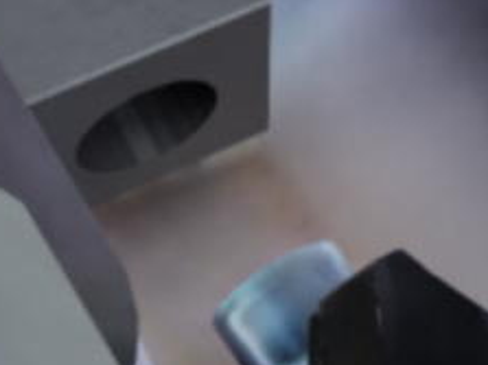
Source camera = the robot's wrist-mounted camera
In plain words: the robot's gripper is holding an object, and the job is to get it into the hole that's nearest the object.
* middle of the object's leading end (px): x=274, y=285
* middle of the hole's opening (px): x=147, y=127
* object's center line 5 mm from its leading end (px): x=297, y=319
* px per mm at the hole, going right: 8.1
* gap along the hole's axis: 25.7 mm
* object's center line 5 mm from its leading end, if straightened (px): x=293, y=321
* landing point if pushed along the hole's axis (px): x=181, y=109
